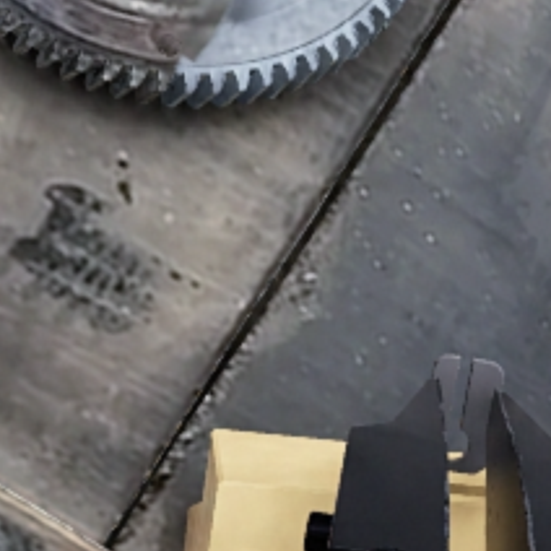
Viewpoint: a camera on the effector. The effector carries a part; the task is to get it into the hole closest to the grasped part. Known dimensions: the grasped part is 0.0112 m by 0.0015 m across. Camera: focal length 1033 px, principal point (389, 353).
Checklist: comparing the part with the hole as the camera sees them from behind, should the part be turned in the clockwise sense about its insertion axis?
No
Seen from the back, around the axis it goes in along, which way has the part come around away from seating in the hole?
Clockwise
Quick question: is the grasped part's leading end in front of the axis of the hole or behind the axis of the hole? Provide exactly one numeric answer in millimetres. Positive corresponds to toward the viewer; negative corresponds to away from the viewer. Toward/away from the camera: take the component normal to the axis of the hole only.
0.2
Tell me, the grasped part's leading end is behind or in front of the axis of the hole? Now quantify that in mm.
0.2 mm in front
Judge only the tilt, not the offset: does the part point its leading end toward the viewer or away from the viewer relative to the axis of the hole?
Away
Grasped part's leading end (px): (449, 470)
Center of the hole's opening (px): (452, 488)
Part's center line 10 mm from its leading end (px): (460, 412)
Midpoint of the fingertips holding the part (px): (462, 395)
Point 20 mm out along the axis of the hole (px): (474, 369)
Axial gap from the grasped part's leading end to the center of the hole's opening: 3.0 mm
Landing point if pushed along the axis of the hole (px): (446, 488)
